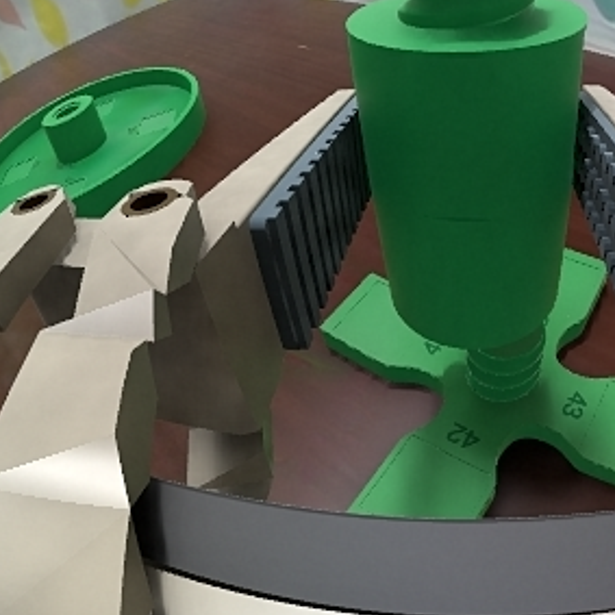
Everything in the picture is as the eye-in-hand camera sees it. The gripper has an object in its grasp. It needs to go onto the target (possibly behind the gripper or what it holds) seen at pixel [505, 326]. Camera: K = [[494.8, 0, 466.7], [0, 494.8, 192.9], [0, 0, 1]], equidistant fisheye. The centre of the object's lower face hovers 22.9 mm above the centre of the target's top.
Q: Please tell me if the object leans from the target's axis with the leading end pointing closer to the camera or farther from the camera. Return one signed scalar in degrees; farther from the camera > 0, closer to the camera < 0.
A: -1.5

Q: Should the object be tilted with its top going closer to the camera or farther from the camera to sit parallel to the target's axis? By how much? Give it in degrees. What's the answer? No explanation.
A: Closer, 1.5°

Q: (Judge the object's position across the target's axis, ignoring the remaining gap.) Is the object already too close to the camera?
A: Yes
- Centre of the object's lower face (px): (474, 281)
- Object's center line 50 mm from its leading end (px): (469, 97)
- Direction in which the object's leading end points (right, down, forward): [0.03, 0.80, 0.60]
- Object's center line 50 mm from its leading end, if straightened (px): (473, 100)
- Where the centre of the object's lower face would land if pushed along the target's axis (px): (474, 334)
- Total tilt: 1.8°
